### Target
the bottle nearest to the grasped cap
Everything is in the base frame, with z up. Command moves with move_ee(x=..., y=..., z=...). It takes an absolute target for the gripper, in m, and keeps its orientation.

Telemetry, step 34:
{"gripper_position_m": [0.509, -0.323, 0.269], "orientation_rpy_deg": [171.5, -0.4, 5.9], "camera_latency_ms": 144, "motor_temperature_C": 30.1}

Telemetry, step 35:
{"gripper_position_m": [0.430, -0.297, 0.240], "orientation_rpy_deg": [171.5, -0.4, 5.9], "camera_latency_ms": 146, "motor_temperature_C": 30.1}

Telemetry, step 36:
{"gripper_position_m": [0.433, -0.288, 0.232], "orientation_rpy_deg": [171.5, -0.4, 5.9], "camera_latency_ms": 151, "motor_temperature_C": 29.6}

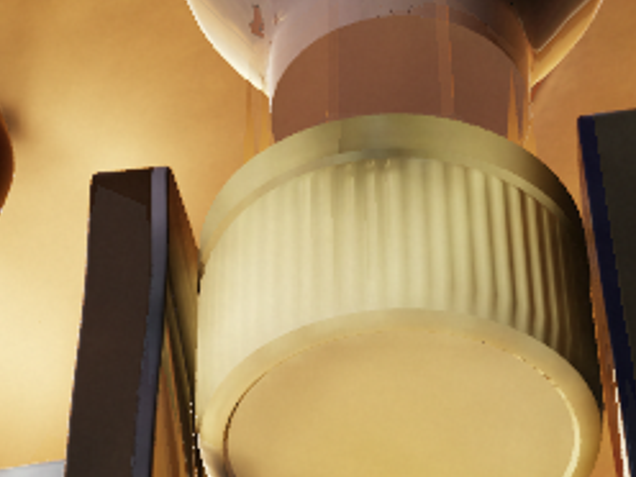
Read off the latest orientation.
[171.5, -0.4, 5.9]

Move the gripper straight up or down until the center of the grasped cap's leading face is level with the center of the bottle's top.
move_ee(x=0.433, y=-0.288, z=0.224)
